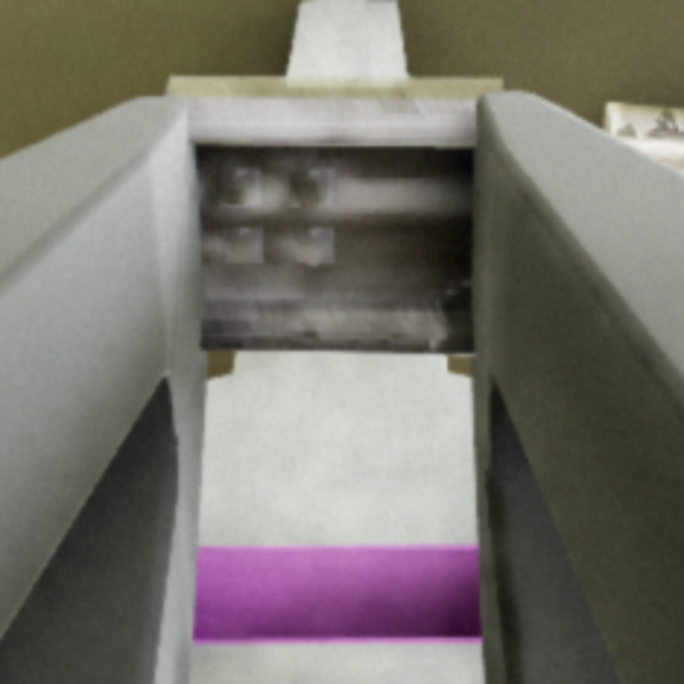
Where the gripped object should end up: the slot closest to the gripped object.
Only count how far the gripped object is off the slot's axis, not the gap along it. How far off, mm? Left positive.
-0.7 mm
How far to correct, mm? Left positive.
0.7 mm
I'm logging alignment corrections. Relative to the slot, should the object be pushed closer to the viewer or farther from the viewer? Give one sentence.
It should be pushed closer to the viewer.
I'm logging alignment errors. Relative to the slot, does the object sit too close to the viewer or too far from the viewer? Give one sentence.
It sits too far from the viewer.
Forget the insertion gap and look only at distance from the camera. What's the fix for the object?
Move it toward the camera.
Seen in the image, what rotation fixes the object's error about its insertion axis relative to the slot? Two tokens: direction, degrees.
anticlockwise 3
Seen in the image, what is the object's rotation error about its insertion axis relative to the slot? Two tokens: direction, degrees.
clockwise 3
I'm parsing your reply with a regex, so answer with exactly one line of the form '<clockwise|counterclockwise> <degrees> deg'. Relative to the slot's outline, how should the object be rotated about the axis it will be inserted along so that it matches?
counterclockwise 3 deg
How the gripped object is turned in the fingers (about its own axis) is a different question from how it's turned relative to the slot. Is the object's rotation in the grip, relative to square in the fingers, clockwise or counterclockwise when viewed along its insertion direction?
Clockwise
